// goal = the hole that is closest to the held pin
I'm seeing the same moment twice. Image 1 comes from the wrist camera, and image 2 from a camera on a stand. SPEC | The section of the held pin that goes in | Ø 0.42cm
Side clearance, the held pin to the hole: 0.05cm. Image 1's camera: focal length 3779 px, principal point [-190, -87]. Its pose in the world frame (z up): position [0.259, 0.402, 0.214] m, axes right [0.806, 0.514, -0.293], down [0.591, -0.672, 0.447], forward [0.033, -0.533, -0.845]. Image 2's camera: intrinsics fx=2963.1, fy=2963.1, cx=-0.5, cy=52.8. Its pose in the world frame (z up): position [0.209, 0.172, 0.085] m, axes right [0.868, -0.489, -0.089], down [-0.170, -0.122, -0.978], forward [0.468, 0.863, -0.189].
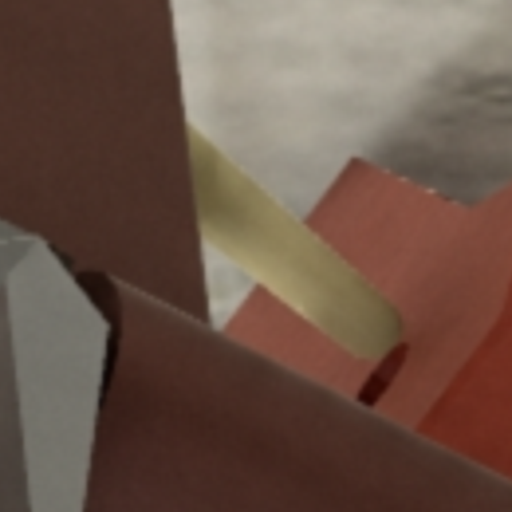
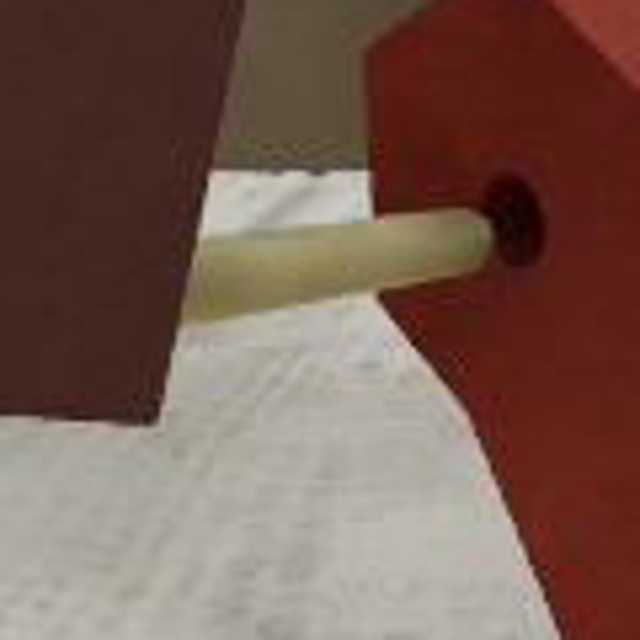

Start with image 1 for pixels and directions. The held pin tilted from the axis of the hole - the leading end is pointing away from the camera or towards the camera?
away

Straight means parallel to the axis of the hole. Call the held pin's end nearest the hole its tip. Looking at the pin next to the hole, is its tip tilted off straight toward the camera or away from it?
Its tip is tilted off away from the camera.

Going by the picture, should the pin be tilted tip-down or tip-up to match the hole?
tip-up

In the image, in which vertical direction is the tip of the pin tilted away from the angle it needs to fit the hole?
Down
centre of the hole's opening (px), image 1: [378, 381]
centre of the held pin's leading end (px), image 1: [388, 342]
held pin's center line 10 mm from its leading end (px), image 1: [249, 226]
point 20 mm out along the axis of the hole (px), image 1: [79, 162]
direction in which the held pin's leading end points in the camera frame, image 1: [0.76, 0.63, 0.13]
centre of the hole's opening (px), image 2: [512, 220]
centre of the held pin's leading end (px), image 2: [481, 237]
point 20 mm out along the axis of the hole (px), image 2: [196, 299]
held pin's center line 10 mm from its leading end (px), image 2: [317, 262]
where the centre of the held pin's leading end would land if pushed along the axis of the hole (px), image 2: [493, 234]
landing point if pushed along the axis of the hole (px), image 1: [400, 351]
